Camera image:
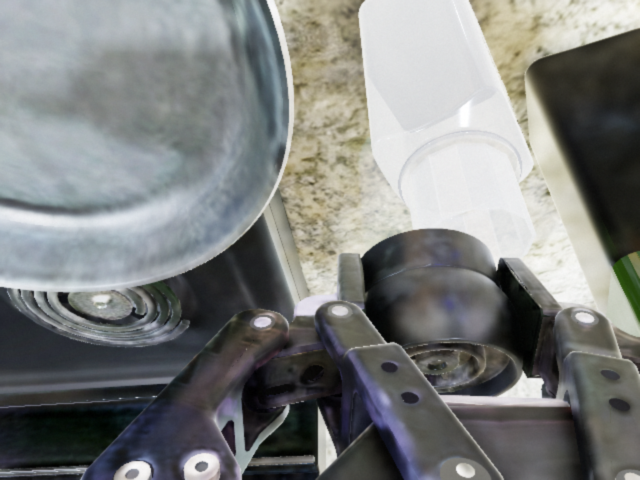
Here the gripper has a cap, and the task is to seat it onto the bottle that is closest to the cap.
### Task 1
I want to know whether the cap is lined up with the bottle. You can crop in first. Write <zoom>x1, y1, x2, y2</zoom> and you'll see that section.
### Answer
<zoom>210, 110, 570, 470</zoom>
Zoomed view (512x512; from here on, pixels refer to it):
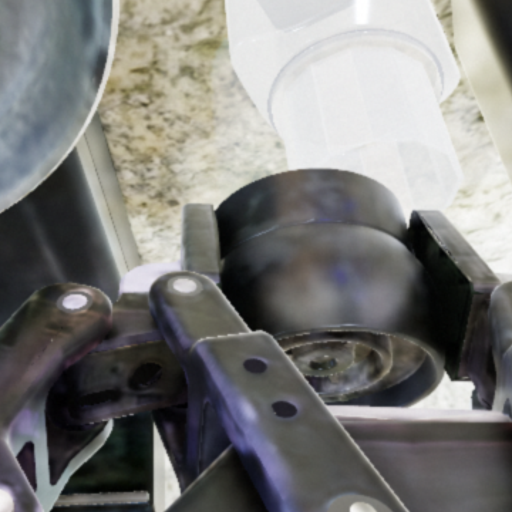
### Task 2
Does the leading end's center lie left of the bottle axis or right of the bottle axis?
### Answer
left
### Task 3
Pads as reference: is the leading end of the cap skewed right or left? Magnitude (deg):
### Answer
left, 1°
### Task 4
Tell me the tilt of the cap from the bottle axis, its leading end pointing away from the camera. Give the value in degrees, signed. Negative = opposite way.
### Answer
1
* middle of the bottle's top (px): x=376, y=192
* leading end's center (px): x=303, y=231
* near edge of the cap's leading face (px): x=286, y=170
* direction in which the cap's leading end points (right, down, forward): [0.01, -0.76, 0.65]
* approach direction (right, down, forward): [0.00, -0.77, 0.64]
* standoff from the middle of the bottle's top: 11.6 mm
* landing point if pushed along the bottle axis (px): x=297, y=194
